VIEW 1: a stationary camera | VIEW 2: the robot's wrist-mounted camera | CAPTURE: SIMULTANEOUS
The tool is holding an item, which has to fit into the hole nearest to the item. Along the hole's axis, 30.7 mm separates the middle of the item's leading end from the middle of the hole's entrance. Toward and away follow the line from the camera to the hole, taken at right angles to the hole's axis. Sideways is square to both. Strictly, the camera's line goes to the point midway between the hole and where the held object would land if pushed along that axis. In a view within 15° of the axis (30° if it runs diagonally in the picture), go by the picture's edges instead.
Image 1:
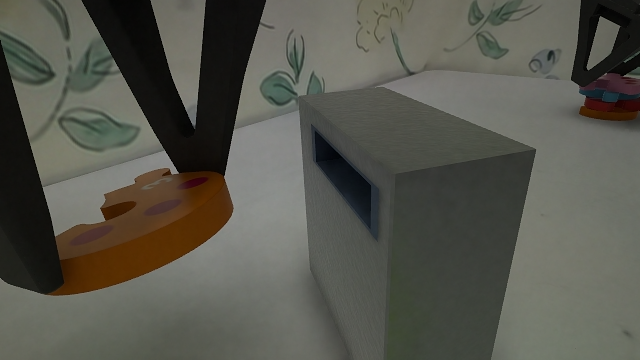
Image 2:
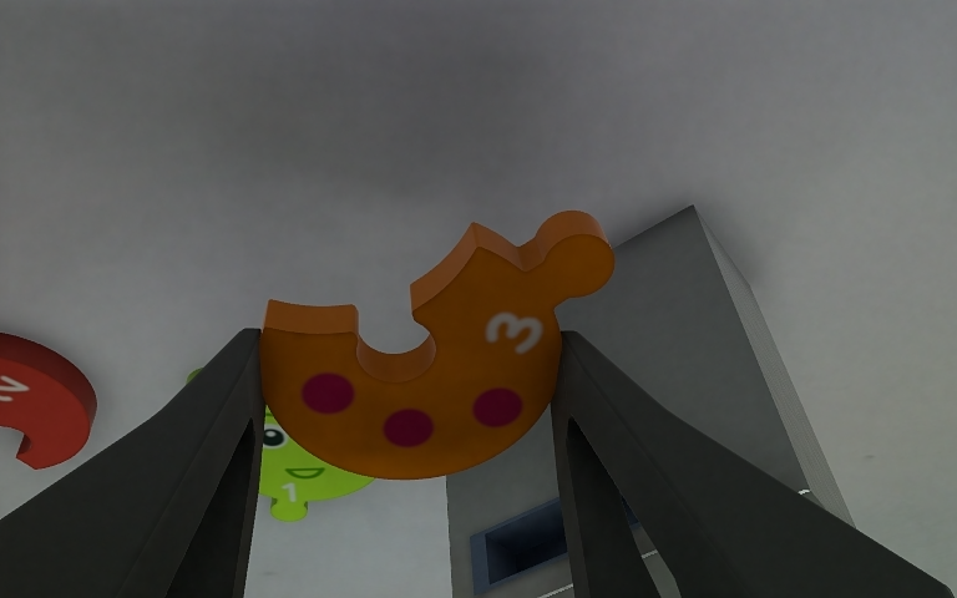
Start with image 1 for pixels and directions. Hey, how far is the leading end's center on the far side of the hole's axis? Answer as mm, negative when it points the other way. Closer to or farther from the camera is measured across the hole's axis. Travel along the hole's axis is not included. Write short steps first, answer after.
Image 1: leading end at [229, 195], hole at [337, 171]
Image 2: leading end at [488, 443], hole at [580, 518]
Let g be the gap along the axis, d the offset away from image 1's camera, and s the offset downward in image 1
s ≈ 1.6 mm
In image 1 it looks 29.3 mm out along the axis: 0.95 g + 0.3 d = 29.3
In image 2 it looks -0.2 mm across the axis (down is positive): -0.99 d - 0.17 s = -0.2
Solving: g = 30.9 mm, d = -0.1 mm
=> -0.1

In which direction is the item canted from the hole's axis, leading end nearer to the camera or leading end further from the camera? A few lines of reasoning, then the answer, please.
If it were straight, the item would be seen about 89° from end-on
It's seen about 97° from end-on
Its tail end leans 97 - 89 = 8° further from the camera, so its leading end points nearer to the camera
=> nearer

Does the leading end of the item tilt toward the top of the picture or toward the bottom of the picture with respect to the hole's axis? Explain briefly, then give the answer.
Leading end at [229, 195]
30 mm back along its center line: [113, 226]
If it were straight, that would be at [104, 216]
The difference has a component of 11.6 px toward the bottom of the picture
At about 4.01 px/mm, that's 11.6 / 4.01 = 2.9 mm
Its tail end leans asin(2.9 / 30) = 6° that way, so its leading end points toward the top of the picture
=> up

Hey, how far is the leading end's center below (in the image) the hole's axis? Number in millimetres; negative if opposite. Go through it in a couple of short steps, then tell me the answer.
Leading end at [229, 195], hole at [337, 171]
Gap along the axis ≈ 30.7 mm
Pushed straight in, it lands at [338, 176]
Its miss has a component of 5.5 px toward the bottom of the picture
Scale that way ≈ 3.52 px/mm
Offset = 5.5 / 3.52 = 1.6 mm
=> +1.6

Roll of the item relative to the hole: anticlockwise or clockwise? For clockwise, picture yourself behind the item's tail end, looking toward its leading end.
anticlockwise

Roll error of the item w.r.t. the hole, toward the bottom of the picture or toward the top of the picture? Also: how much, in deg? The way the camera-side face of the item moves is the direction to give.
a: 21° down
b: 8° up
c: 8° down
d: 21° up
b
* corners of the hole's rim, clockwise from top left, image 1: [314, 129], [371, 185], [370, 229], [316, 162]
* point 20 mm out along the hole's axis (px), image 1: [268, 183]
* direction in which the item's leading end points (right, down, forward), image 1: [0.96, -0.26, 0.12]
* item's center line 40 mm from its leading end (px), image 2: [356, 289]
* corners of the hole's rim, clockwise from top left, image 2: [484, 534], [674, 449], [689, 500], [489, 584]
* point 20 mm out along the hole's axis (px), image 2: [525, 474]
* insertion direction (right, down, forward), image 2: [0.58, 0.56, 0.59]
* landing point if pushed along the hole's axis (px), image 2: [575, 514]

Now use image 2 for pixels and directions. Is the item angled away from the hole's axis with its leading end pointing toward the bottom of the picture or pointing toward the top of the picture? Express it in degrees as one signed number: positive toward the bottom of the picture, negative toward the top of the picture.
+9

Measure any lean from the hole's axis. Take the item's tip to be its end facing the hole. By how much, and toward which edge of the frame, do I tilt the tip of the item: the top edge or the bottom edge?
9° toward the top edge
